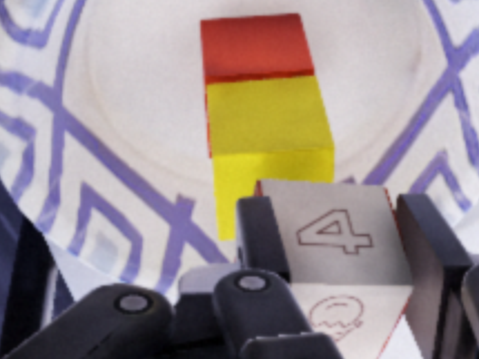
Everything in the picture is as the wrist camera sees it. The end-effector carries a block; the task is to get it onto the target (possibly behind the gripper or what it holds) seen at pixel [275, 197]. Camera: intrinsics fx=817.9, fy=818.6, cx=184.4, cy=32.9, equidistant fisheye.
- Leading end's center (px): [307, 225]
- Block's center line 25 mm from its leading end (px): [325, 312]
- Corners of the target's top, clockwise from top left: [211, 157], [336, 146], [332, 231], [219, 242]
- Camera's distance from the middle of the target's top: 20.0 cm
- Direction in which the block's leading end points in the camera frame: [-0.04, -0.55, 0.84]
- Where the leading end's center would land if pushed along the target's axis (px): [299, 181]
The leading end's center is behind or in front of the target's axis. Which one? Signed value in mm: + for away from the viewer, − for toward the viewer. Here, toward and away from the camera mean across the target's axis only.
-3.9
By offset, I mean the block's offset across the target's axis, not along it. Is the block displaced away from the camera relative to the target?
No
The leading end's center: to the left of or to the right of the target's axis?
Right
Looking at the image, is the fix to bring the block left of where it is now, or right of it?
The fix is to bring it left.
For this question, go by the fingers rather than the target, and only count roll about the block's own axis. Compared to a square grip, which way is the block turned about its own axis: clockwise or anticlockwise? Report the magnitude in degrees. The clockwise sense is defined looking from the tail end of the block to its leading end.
Clockwise, 8°
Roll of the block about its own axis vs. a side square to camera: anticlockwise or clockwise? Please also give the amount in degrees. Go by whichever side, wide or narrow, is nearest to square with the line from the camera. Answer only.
Clockwise, 22°
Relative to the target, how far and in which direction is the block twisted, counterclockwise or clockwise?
It's twisted 13° clockwise.
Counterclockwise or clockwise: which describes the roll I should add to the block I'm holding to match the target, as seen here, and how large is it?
Counterclockwise, 13°.
